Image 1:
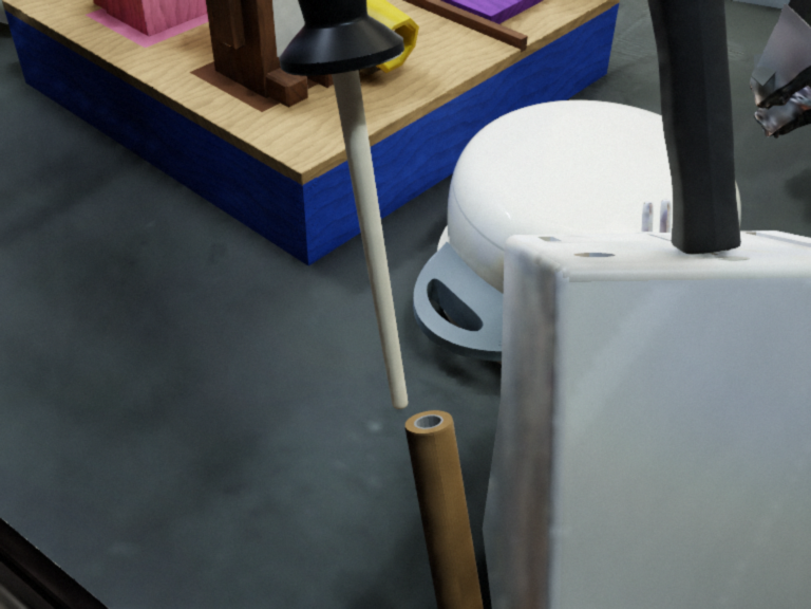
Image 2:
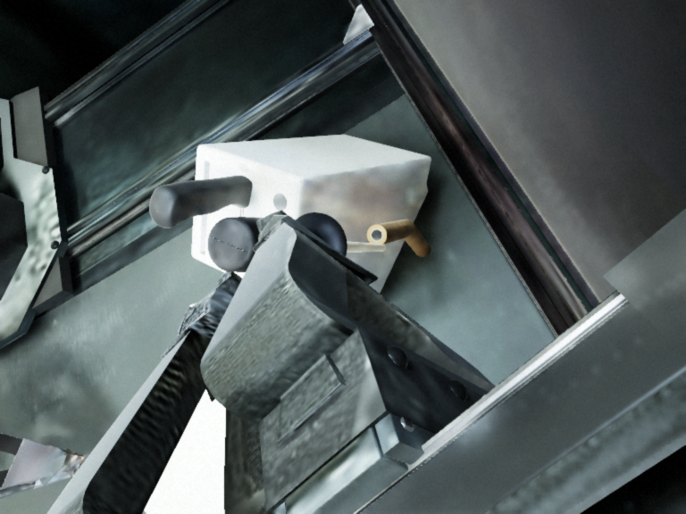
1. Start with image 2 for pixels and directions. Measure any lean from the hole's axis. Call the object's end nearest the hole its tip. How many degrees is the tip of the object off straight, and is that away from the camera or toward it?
2°, away from the camera
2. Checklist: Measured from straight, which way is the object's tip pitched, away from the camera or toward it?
The tip is pitched 2° away from the camera.
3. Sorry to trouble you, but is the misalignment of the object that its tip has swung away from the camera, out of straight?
Yes
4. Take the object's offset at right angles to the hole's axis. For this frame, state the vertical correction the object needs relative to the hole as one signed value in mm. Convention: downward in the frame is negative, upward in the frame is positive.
+6.9 mm
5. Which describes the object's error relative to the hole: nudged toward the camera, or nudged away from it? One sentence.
It's nudged toward the camera.
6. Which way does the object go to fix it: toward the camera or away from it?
Away from the camera, 2.4 mm.
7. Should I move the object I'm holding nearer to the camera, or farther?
I should move it farther.
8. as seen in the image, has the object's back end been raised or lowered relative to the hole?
it's been raised.
